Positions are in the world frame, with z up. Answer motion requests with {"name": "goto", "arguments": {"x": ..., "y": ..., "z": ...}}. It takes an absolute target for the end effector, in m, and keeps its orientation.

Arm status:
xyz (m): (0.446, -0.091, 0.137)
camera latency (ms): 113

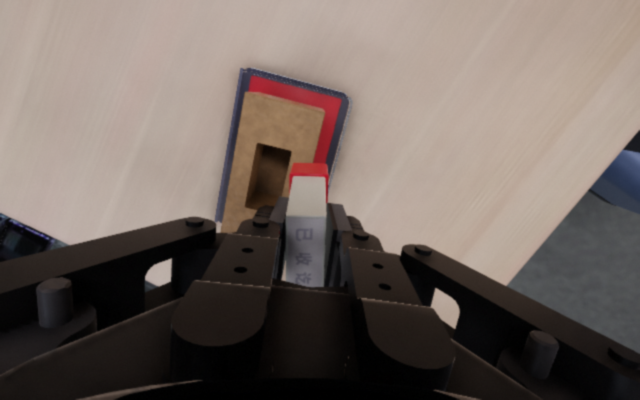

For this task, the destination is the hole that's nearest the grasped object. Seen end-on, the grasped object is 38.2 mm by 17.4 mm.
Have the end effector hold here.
{"name": "goto", "arguments": {"x": 0.446, "y": -0.091, "z": 0.137}}

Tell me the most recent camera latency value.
113 ms
